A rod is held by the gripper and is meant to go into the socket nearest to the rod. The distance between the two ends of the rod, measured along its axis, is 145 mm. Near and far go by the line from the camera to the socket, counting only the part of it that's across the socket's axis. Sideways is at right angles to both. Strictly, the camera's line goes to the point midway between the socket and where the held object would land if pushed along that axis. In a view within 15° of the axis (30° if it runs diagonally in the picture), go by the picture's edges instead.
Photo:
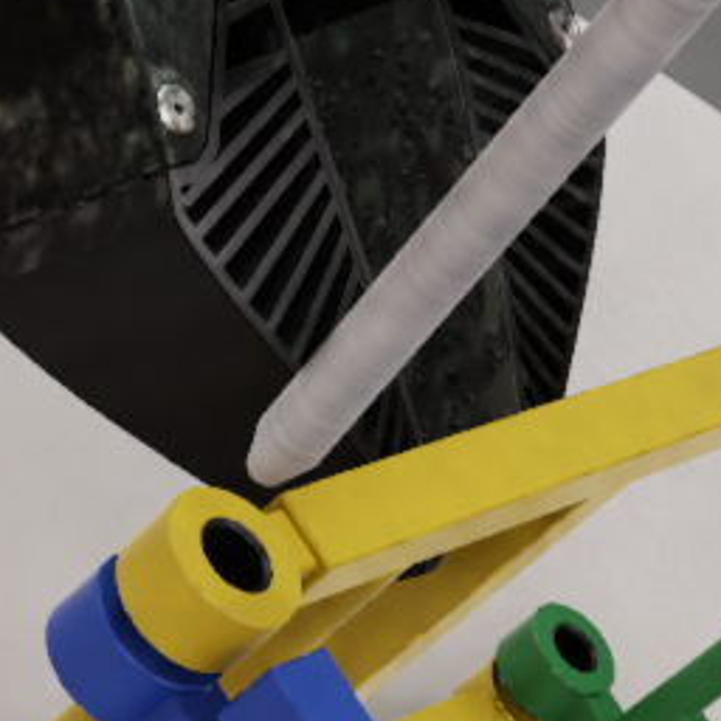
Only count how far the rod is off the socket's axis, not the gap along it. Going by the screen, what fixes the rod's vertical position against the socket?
Bring it lower
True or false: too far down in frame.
False
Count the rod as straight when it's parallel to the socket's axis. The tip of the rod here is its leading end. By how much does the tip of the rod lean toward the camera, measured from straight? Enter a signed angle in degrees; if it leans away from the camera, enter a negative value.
-15°
